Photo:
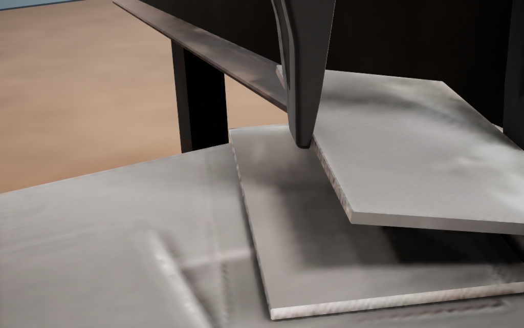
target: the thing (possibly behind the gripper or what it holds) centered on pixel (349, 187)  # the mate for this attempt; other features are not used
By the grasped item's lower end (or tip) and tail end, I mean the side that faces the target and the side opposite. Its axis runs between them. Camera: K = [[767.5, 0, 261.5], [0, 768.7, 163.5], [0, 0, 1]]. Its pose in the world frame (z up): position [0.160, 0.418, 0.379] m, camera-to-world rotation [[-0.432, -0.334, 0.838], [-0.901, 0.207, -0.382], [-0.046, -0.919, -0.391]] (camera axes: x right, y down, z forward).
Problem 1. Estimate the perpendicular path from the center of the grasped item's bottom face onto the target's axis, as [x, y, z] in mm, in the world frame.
[4.8, 16.4, 0.0]
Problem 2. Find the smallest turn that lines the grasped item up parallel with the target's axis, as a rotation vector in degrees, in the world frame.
[-10, 3, 0]
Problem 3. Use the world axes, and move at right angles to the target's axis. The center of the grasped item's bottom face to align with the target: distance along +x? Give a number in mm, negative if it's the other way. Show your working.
Move right ≈ -16.3 mm, along [-0.56, -0.83, 0.00]
Move to the far side ≈ -5.1 mm, along [0.83, -0.56, 0.00]
x: -16.3 × -0.56 + -5.1 × 0.83 = 4.9 mm
Answer: 4.9
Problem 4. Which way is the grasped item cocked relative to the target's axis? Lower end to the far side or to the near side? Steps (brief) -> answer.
If it were straight, the grasped item would be seen about 69° from end-on
It's seen about 72° from end-on
Its tail end leans 72 - 69 = 3° to the far side, so its lower end points to the near side
Answer: Near side
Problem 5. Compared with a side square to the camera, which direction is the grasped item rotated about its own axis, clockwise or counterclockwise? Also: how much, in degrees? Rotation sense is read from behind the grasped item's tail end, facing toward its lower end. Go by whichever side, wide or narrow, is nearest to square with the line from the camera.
Counterclockwise, 21°
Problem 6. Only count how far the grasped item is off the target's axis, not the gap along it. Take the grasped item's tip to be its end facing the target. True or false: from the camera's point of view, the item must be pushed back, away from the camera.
False
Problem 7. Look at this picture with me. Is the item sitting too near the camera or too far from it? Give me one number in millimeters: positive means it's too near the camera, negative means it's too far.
-5.1 mm
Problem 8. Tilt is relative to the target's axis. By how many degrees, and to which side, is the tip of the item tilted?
10° to the left
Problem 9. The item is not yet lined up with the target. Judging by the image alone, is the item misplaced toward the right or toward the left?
Toward the right
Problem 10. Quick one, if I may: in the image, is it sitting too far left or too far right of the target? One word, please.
right
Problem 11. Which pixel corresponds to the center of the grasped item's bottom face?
x=407, y=138
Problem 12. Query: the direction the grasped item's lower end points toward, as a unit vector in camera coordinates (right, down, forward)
[-0.13, 0.92, 0.37]
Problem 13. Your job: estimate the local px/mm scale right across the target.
3.5
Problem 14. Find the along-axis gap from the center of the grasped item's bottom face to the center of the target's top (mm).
13.1 mm
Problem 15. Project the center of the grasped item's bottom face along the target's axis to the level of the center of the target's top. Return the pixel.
x=406, y=180
